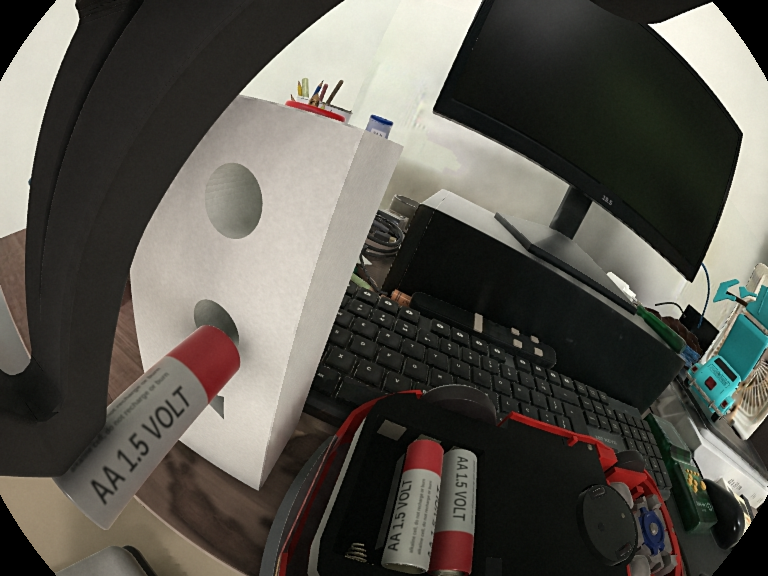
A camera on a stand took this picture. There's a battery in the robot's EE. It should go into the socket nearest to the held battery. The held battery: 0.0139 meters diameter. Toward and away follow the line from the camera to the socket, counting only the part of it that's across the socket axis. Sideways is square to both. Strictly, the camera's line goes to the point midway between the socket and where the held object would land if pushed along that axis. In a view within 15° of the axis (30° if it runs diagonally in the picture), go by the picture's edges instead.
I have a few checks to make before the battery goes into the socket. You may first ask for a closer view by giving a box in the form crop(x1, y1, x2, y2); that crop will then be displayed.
crop(0, 260, 300, 560)
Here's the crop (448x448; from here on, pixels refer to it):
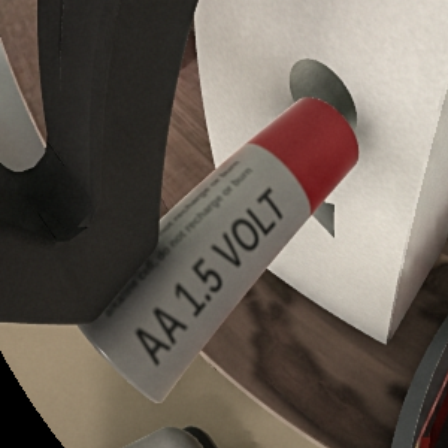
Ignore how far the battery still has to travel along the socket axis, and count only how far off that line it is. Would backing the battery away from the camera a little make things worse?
No
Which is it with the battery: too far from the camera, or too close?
Too close to the camera, 2 mm.
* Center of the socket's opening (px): [321, 100]
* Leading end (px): [331, 128]
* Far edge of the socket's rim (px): [303, 117]
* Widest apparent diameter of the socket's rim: 91 px
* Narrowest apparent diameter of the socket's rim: 53 px
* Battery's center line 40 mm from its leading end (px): [159, 306]
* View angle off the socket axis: 53.5°
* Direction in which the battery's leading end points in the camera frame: [0.19, -0.40, 0.90]
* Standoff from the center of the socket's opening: 3 mm
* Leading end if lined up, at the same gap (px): [309, 110]
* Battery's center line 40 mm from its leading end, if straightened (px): [155, 301]
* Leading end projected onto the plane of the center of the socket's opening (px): [343, 118]
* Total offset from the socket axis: 5 mm
